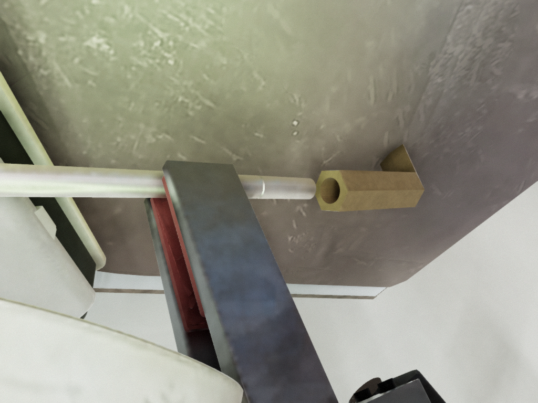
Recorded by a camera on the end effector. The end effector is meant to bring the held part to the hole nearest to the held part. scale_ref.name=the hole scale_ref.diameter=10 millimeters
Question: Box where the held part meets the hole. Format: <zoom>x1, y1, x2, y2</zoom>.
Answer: <zoom>250, 110, 380, 240</zoom>
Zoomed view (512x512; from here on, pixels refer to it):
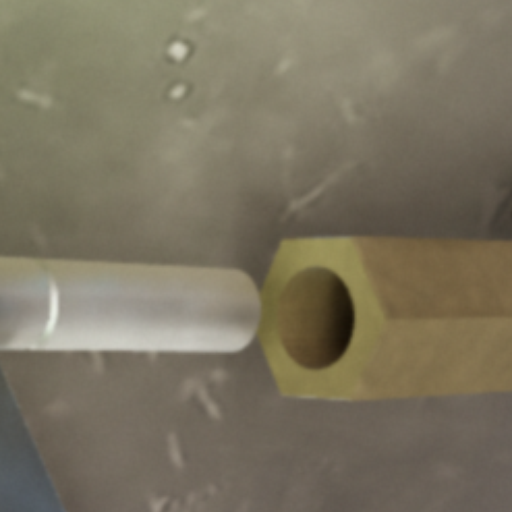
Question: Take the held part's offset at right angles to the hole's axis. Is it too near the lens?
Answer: No
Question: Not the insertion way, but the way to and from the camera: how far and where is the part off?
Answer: 6.2 mm too far from the camera
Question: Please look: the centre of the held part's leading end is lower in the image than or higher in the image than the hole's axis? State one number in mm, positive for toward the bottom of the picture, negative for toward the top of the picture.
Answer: -0.8
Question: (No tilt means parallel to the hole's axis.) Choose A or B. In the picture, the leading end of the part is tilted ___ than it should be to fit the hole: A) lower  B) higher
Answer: A
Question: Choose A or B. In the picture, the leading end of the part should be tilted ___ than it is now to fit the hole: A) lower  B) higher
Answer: B
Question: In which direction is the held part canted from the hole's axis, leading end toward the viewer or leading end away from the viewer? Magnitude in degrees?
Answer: Toward, 1 deg
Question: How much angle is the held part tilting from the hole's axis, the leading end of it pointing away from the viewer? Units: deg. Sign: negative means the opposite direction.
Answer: -1
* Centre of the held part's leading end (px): x=237, y=310
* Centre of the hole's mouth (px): x=314, y=317
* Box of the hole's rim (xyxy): [277, 266, 354, 369]
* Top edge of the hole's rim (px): x=314, y=265
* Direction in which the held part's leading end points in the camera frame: [0.79, 0.00, 0.61]
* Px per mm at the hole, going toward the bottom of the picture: 10.4
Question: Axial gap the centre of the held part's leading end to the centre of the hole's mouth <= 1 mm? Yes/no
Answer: No
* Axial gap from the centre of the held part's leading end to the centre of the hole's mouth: 4.2 mm
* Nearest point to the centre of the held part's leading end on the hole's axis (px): x=284, y=318
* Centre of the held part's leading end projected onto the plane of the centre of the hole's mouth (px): x=268, y=310
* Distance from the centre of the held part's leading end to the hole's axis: 6.3 mm
